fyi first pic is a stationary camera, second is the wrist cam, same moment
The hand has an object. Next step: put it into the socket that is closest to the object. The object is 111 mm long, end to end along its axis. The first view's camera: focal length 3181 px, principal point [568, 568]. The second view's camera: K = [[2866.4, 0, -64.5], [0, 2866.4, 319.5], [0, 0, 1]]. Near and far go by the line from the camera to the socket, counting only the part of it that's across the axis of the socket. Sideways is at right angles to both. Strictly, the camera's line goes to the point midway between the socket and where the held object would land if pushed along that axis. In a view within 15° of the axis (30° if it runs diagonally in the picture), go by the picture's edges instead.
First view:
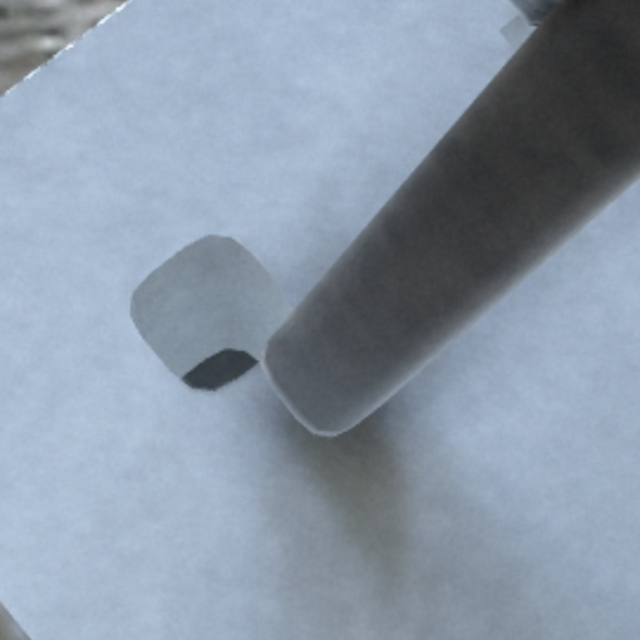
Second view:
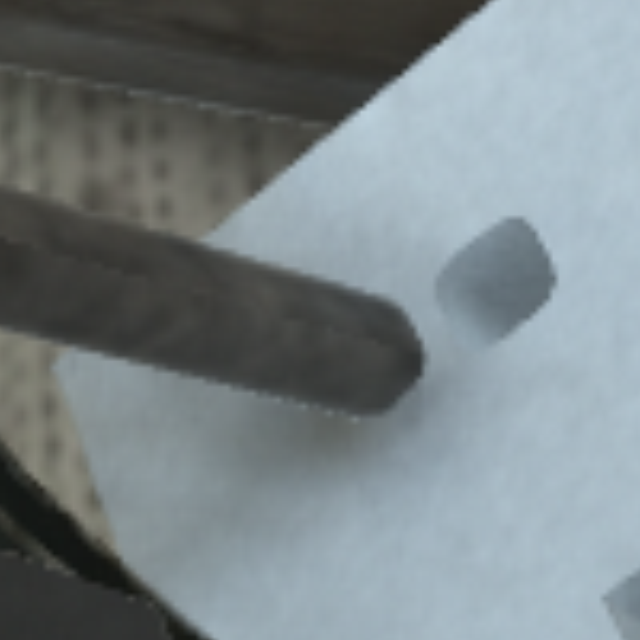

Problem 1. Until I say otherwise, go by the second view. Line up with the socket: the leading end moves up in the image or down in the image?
up
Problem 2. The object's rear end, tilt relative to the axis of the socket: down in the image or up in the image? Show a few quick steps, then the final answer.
Leading end at [387, 362]
30 mm back along its center line: [54, 272]
If it were straight, that would be at [98, 174]
The difference has a component of 105.4 px down in the image
At about 16.65 px/mm, that's 105.4 / 16.65 = 6.3 mm
Its rear end leans asin(6.3 / 30) = 12° that way, so its leading end points up in the image
Answer: down
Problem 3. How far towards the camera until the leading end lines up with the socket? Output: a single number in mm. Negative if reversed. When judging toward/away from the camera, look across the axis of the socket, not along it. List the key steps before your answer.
The second view: leading end at [387, 362], socket at [494, 284]
The first view: leading end at [327, 370], socket at [211, 312]
Let g be the gap along the axis, d the offset away from the second view's camera, and s the offset downward in the second view
s ≈ 8.3 mm
In the second view it looks 2.6 mm out along the axis: 0.67 g + 0.74 d - 0.02 s = 2.6
In the first view it looks -4.4 mm out along the axis: 0.29 g - 0.77 d - 0.57 s = -4.4
Solving: g = 3.3 mm, d = 0.8 mm
Answer: 0.8
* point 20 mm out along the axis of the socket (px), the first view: [195, 206]
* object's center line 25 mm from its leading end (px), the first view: [421, 275]
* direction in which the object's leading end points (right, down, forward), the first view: [-0.27, 0.13, 0.95]
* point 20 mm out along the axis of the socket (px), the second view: [316, 158]
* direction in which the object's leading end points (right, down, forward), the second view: [0.76, 0.19, 0.62]
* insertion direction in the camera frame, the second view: [0.68, 0.39, 0.63]
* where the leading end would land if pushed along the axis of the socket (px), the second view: [416, 381]
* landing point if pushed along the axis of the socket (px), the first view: [327, 384]
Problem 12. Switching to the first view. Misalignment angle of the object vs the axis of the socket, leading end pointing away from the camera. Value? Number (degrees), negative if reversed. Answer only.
5
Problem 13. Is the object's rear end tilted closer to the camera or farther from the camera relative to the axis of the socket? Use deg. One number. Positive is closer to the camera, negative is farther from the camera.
5
